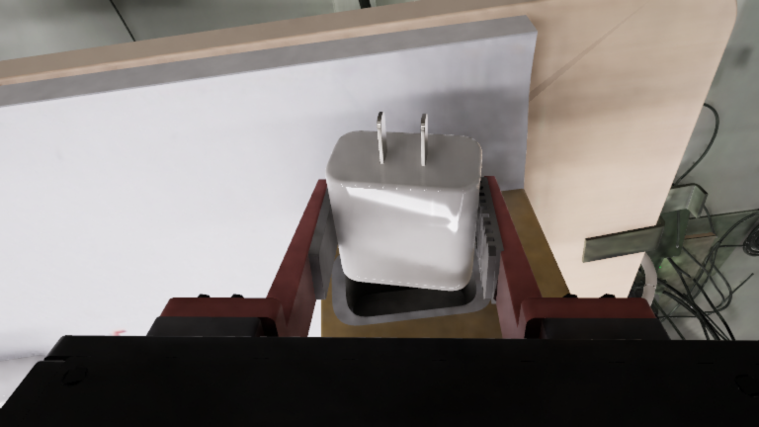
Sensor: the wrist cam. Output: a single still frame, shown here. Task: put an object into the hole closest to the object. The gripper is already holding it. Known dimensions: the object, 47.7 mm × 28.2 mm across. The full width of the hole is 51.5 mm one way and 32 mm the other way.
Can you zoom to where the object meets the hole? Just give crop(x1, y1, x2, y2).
crop(270, 60, 600, 390)
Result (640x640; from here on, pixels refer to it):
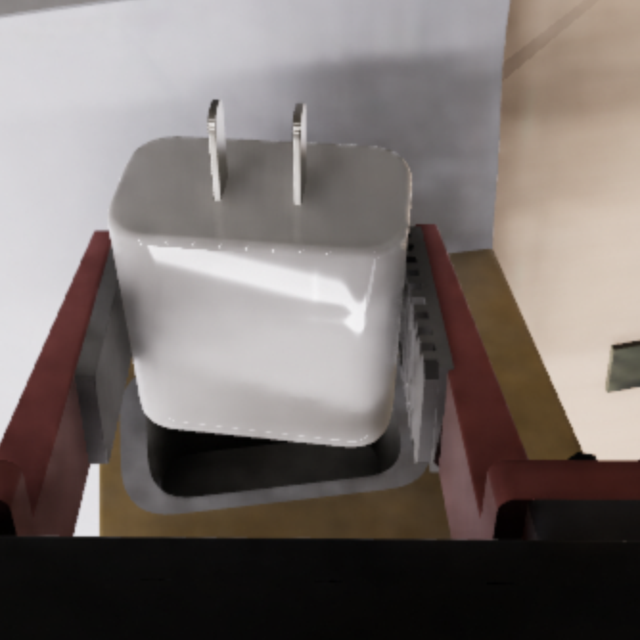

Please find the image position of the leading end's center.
[268, 387]

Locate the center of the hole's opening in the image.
[270, 422]

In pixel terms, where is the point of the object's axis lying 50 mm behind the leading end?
[259, 180]

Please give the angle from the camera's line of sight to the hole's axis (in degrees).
38°

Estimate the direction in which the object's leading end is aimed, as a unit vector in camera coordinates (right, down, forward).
[0.07, 0.72, 0.69]

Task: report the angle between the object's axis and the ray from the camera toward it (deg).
41°

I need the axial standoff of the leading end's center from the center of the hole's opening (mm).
15.5 mm

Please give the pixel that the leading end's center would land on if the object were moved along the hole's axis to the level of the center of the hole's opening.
[271, 436]

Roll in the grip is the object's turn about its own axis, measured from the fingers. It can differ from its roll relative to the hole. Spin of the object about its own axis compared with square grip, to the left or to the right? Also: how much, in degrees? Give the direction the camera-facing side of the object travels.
left, 8°

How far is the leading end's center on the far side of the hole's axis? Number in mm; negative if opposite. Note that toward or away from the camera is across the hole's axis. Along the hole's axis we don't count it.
-3.5

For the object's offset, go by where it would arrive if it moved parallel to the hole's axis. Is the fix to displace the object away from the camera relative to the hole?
Yes

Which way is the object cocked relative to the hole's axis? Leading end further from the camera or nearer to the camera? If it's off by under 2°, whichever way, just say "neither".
neither

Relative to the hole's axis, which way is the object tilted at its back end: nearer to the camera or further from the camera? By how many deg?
0°

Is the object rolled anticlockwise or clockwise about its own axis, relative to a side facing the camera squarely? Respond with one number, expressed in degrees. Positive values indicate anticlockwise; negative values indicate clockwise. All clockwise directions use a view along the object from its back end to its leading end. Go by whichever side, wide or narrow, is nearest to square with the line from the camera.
-10

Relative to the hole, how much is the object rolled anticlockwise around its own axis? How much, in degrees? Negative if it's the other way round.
-15

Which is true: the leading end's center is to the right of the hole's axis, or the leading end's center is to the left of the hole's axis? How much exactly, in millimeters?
right, 0.2 mm
